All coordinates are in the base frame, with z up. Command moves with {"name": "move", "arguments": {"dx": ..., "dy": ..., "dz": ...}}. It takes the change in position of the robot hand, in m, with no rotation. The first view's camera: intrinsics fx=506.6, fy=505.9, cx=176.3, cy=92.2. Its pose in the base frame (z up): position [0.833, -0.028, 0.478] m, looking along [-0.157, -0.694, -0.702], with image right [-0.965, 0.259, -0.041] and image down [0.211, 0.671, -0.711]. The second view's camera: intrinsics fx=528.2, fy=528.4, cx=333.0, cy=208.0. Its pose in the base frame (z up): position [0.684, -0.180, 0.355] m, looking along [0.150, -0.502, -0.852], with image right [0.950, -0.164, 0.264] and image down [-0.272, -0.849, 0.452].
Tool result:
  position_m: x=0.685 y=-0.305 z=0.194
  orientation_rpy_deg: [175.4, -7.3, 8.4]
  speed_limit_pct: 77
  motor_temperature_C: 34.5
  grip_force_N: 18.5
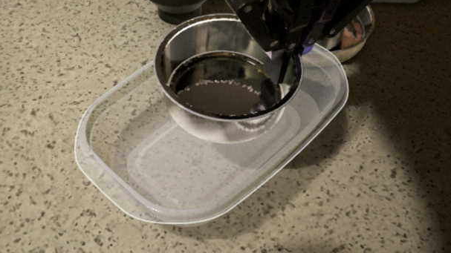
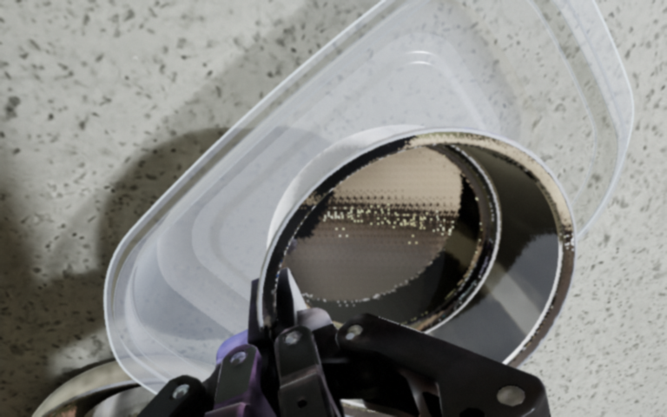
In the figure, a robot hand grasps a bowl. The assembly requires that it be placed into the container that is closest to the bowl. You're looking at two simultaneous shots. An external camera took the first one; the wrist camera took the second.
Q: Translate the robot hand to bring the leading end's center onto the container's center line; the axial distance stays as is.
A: {"name": "move", "arguments": {"dx": 0.003, "dy": -0.008, "dz": 0.000}}
